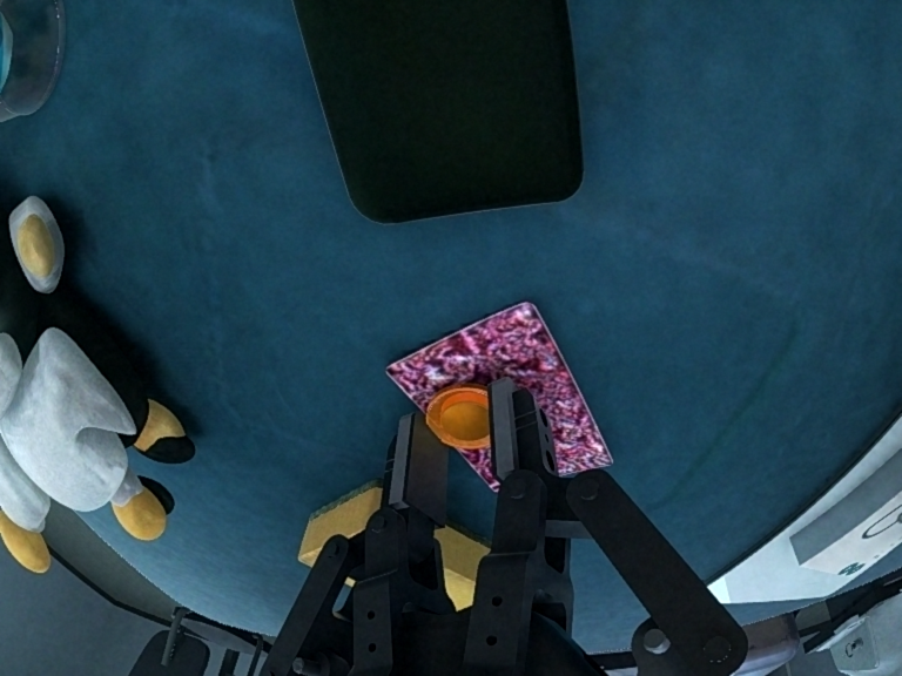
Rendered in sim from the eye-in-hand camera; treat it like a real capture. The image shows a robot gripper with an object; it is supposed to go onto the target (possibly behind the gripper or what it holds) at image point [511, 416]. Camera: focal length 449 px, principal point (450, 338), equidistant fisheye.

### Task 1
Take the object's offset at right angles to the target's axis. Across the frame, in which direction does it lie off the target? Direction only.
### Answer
left
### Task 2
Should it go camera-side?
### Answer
No.
